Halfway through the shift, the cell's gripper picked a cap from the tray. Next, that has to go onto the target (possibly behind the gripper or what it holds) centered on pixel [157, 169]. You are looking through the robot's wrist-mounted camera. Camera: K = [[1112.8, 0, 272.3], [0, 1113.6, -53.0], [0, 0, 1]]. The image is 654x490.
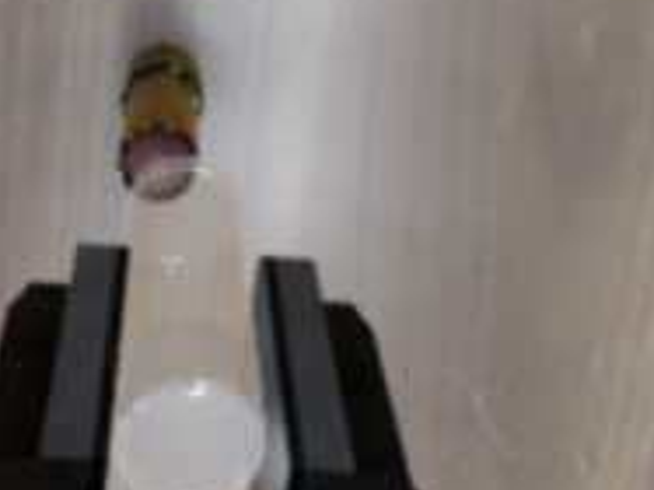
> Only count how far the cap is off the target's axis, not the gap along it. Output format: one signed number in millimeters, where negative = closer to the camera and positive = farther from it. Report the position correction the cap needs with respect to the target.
2.9
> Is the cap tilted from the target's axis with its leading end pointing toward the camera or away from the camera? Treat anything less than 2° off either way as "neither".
Toward
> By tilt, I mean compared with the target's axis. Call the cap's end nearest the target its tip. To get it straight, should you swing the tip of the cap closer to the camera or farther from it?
farther
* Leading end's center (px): [183, 209]
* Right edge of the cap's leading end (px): [241, 209]
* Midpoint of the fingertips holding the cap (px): [188, 346]
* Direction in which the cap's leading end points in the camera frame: [-0.09, -0.28, 0.96]
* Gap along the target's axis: 26.8 mm
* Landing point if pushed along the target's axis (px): [182, 154]
